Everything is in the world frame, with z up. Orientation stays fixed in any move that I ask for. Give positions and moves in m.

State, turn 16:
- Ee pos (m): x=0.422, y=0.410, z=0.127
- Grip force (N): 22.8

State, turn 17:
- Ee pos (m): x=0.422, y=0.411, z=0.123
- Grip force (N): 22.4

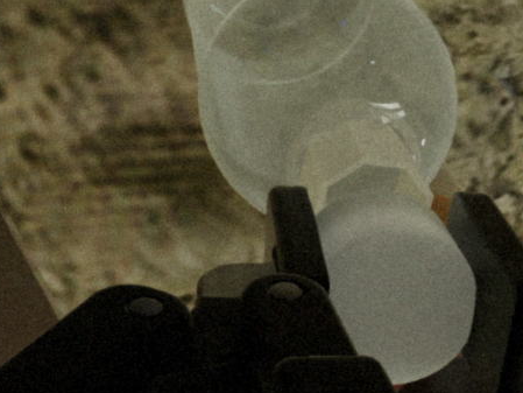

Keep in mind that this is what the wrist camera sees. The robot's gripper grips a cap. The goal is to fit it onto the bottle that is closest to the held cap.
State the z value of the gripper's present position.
0.123 m
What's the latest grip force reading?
22.4 N
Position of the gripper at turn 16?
x=0.422, y=0.410, z=0.127
